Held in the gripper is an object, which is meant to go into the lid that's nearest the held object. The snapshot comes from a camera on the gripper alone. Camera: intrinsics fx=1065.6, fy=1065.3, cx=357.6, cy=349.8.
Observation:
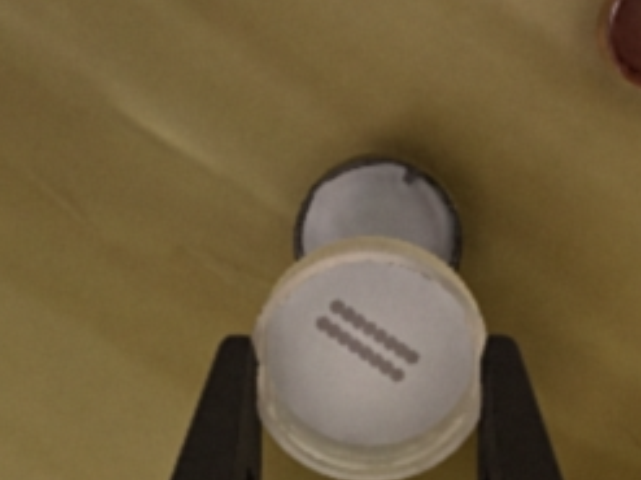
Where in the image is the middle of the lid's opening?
[377, 243]

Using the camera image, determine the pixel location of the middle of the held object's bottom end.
[370, 345]

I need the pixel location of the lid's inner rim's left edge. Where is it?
[297, 243]

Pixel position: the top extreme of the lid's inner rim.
[378, 162]

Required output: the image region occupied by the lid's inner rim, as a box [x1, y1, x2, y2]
[297, 162, 458, 321]

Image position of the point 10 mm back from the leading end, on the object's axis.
[369, 369]

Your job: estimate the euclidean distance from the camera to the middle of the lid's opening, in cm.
27.3 cm

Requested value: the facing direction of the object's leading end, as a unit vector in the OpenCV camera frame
[0.03, -0.30, 0.95]

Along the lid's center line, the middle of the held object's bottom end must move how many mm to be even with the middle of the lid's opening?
Hard to tell from nearly end-on: roughly 110 to 139 mm. A side view would settle it.

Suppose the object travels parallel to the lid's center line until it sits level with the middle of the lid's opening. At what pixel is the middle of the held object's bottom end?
[383, 191]

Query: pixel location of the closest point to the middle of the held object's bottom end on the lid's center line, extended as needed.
[360, 438]

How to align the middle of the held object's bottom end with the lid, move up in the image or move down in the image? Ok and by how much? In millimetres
13.3 mm down

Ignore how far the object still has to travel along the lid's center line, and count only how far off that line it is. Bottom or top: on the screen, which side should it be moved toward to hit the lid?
bottom
